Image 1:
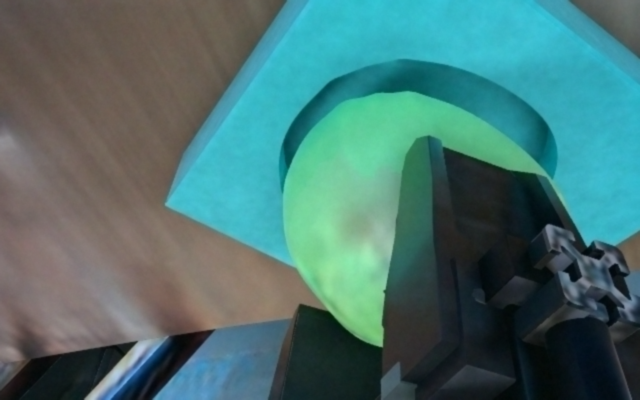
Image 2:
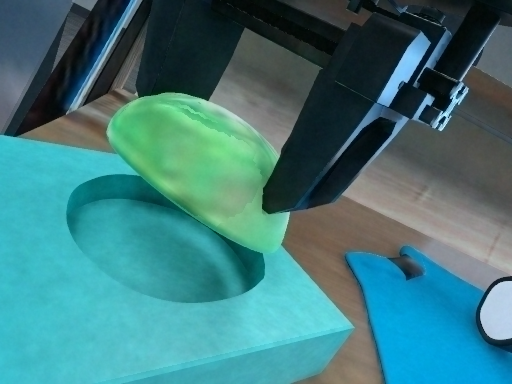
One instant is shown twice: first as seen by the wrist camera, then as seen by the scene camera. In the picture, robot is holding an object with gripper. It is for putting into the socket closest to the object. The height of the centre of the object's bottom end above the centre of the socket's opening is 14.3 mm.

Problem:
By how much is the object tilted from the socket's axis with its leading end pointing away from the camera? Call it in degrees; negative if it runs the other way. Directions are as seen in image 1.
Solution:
10.0
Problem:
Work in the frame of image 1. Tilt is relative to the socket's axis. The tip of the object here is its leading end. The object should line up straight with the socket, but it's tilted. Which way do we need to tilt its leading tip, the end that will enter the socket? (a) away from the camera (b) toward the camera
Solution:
b
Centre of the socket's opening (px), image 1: (413, 176)
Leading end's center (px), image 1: (420, 215)
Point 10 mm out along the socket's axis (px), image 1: (415, 203)
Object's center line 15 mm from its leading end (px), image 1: (401, 255)
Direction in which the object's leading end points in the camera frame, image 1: [0.40, -0.55, 0.74]
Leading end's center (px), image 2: (189, 194)
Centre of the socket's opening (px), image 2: (172, 229)
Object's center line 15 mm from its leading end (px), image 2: (219, 156)
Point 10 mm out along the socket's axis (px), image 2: (184, 204)
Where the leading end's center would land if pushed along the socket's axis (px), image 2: (172, 231)
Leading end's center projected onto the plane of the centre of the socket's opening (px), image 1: (417, 175)
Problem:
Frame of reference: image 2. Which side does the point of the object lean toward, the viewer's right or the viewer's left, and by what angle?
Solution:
The viewer's left, 12.0°
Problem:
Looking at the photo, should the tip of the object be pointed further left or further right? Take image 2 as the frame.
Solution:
It should be pointed further right.
